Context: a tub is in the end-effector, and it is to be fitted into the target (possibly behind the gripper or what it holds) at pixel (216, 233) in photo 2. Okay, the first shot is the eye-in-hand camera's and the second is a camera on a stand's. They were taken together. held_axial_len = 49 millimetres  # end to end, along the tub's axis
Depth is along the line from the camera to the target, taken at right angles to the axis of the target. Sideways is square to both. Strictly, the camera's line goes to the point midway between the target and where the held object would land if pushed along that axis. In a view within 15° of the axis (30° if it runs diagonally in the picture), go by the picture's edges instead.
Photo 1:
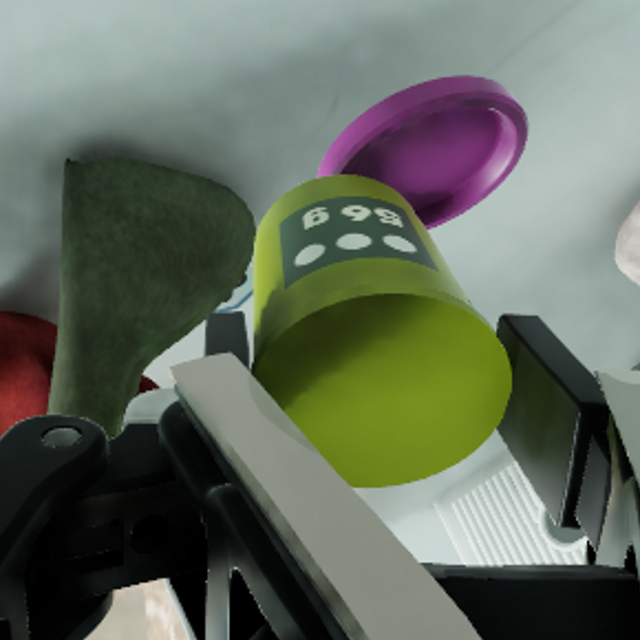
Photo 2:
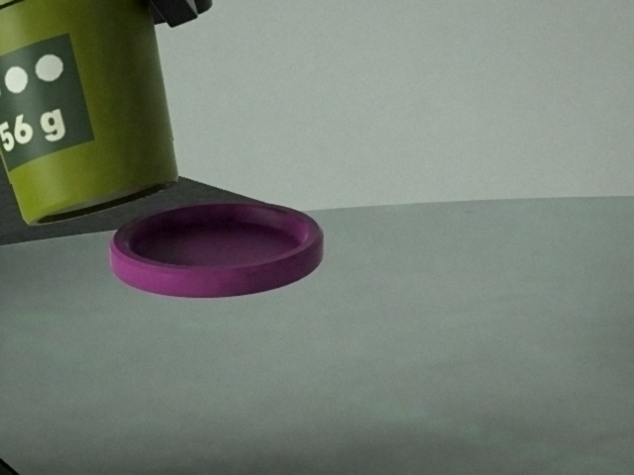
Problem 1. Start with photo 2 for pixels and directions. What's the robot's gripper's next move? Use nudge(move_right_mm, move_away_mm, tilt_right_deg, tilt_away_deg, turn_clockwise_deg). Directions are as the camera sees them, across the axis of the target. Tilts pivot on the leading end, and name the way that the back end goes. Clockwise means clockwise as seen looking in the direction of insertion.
nudge(25.7, 1.8, 13, -24, 0)
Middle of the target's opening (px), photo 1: (428, 174)
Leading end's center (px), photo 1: (336, 244)
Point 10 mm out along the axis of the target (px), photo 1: (446, 208)
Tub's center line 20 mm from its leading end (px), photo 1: (348, 298)
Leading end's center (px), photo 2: (103, 203)
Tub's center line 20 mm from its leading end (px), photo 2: (79, 120)
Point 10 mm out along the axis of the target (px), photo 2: (214, 193)
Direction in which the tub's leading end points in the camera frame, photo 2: [0.28, 0.96, -0.05]
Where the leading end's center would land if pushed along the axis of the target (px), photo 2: (106, 242)
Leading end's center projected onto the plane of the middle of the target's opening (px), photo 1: (322, 210)
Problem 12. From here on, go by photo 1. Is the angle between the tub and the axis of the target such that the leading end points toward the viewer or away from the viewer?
Away
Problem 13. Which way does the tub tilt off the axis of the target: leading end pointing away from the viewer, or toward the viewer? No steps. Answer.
Away
